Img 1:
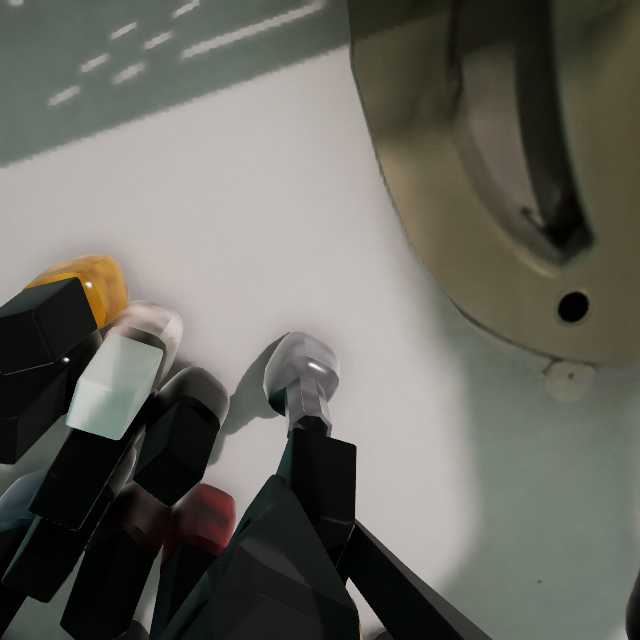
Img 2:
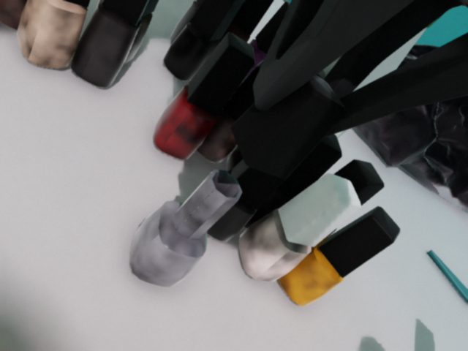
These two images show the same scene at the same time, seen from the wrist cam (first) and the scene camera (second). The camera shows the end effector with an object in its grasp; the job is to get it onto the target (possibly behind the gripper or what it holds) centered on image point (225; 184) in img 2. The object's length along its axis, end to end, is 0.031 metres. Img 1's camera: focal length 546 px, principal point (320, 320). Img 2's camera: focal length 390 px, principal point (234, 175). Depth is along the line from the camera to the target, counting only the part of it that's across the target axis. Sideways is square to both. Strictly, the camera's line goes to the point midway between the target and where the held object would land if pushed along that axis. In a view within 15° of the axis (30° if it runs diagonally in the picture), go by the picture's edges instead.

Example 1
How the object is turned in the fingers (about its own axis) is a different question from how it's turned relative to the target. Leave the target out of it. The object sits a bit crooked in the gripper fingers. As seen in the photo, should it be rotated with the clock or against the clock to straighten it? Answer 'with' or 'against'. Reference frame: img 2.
with

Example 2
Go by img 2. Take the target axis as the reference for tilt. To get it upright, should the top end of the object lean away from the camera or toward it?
toward

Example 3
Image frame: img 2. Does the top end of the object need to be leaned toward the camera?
Yes

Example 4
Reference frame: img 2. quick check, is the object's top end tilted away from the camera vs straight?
yes
